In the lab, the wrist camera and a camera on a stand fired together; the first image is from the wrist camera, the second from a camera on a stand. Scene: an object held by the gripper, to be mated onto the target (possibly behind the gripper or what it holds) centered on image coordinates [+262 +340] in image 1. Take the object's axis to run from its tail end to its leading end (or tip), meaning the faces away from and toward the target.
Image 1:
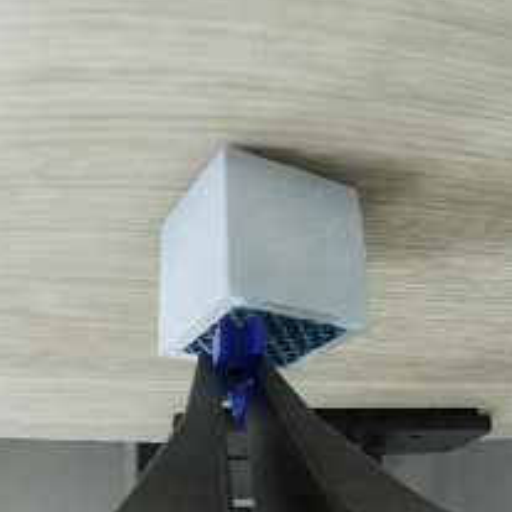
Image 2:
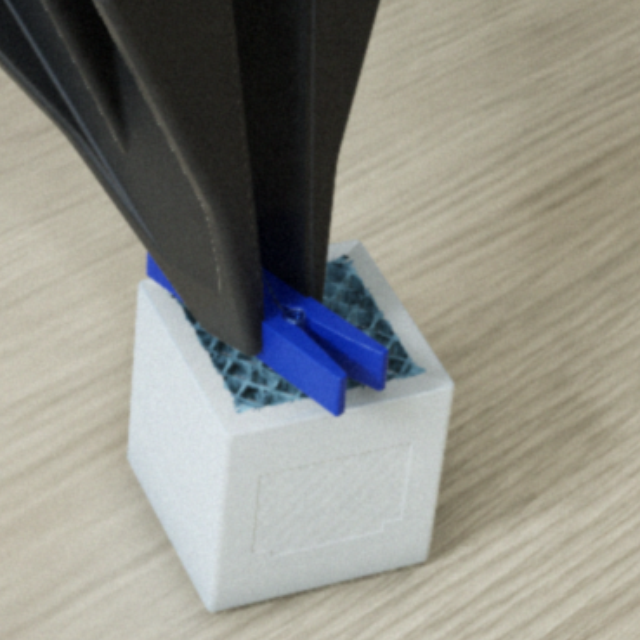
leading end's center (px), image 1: (228, 357)
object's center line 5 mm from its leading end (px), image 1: (228, 377)
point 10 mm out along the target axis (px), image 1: (264, 380)
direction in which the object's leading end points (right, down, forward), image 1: [-0.01, -0.93, 0.38]
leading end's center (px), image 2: (260, 333)
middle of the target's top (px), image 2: (295, 332)
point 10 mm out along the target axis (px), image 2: (300, 283)
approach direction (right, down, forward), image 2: [-0.13, 0.77, 0.62]
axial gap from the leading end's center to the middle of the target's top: 4.3 mm
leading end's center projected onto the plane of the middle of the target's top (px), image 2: (258, 354)
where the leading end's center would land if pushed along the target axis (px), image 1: (228, 340)

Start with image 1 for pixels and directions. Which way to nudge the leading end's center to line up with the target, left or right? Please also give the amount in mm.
8.2 mm right

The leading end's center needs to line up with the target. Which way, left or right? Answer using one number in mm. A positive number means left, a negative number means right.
-8.2

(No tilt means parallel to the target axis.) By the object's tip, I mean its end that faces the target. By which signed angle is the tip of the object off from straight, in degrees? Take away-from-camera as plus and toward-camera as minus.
+2°

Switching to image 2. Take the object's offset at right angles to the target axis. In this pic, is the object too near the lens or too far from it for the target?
Too near

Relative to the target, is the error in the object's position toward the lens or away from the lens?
Toward the lens
